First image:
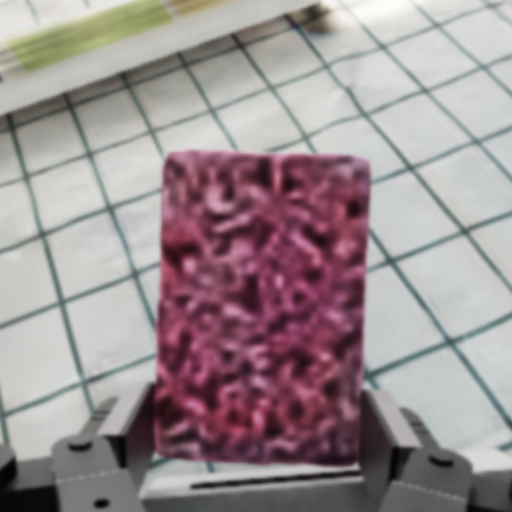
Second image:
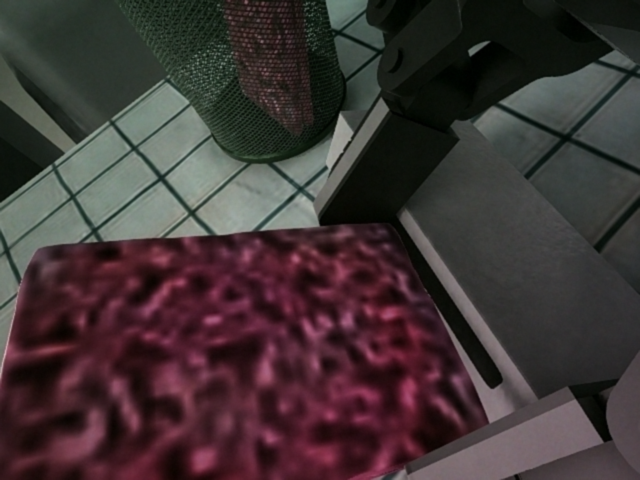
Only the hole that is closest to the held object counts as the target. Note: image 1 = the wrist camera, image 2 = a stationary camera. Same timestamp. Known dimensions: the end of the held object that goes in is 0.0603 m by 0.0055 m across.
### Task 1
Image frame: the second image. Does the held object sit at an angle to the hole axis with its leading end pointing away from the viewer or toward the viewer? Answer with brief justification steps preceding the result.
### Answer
If it were straight, the held object would be seen about 53° from end-on
It's seen about 58° from end-on
Its tail end leans 58 - 53 = 5° away from the viewer, so its leading end points toward the viewer
So: toward
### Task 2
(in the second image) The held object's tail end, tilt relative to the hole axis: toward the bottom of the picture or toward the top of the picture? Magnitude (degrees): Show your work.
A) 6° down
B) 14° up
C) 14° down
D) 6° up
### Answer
Leading end at (434, 311)
50 mm back along its center line: (231, 345)
If it were straight, that would be at (237, 372)
The difference has a component of 27.5 px toward the top of the picture
At about 5.01 px/mm, that's 27.5 / 5.01 = 5.5 mm
Its tail end leans asin(5.5 / 50) = 6° that way, so its leading end points toward the bottom of the picture
So: D
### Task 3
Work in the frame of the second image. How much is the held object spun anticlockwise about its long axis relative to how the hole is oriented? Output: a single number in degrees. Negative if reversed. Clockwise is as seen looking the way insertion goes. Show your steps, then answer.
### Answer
Across its leading end, its midline runs from (392, 227) to (494, 432)
Matched to the hole, that would run from (392, 225) to (493, 432)
So it's rolled about 1° anticlockwise
So: 1
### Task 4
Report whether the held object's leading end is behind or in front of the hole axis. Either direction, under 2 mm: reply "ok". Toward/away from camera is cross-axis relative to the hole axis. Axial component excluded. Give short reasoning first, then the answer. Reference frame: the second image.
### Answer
The second image: leading end at (434, 311), hole at (428, 278)
The first image: leading end at (255, 463), hole at (292, 478)
Let g be the gap along the axis, d the offset away from the second image's camera, and s the offset downward in the second image
s ≈ 8.7 mm
In the second image it looks 0.8 mm out along the axis: 0.8 g + 0.6 d - 0.03 s = 0.8
In the first image it looks 4.9 mm out along the axis: 0.96 g + 0.25 d + 0.09 s = 4.9
Solving: g = 5.9 mm, d = -6.1 mm
So: in front
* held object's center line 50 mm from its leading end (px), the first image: (260, 293)
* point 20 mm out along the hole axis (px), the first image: (285, 411)
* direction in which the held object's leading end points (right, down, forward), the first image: [-0.03, 1.00, 0.00]
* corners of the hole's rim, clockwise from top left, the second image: (380, 191), (506, 380), (490, 391), (373, 206)
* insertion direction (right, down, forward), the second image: [0.90, -0.17, 0.40]
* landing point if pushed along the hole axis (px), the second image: (452, 306)
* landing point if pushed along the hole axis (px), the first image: (257, 483)
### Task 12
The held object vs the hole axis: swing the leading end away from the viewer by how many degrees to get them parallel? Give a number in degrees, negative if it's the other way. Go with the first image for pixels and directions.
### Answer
1
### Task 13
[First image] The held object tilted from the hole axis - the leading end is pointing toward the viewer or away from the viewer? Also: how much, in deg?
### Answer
toward, 1°
